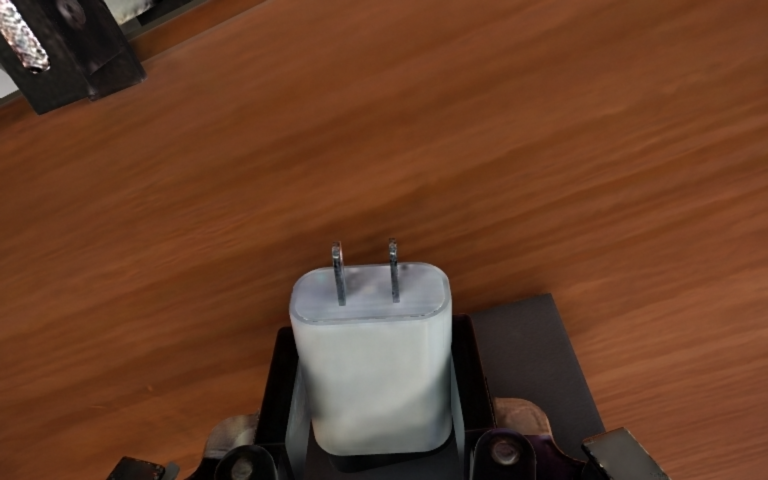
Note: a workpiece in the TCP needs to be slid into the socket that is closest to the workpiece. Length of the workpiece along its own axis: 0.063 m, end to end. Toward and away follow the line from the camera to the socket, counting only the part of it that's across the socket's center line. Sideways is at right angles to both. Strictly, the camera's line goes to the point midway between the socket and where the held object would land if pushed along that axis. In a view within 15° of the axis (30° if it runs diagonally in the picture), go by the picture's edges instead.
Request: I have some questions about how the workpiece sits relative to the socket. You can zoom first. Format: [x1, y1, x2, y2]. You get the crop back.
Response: [170, 110, 540, 480]
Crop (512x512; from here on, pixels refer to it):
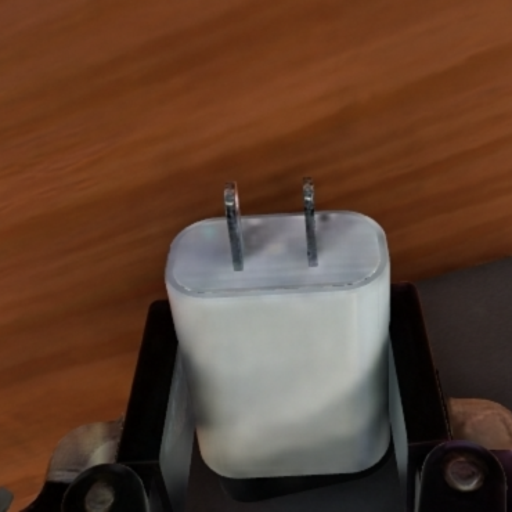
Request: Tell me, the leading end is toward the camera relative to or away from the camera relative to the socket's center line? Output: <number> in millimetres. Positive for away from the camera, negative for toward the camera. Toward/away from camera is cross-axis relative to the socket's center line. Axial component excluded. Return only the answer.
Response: -3
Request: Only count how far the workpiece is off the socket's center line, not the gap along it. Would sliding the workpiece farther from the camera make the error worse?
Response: No
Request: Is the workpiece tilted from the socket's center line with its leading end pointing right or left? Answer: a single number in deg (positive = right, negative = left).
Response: -14
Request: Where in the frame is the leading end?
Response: [294, 429]
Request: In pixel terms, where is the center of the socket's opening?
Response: [305, 441]
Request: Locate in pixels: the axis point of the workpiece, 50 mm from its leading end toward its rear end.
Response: [275, 238]
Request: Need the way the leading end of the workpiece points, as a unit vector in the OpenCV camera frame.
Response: [0.07, 0.83, 0.55]
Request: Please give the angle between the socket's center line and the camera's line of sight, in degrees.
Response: 42 deg
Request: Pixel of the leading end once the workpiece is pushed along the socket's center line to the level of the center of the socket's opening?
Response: [306, 451]
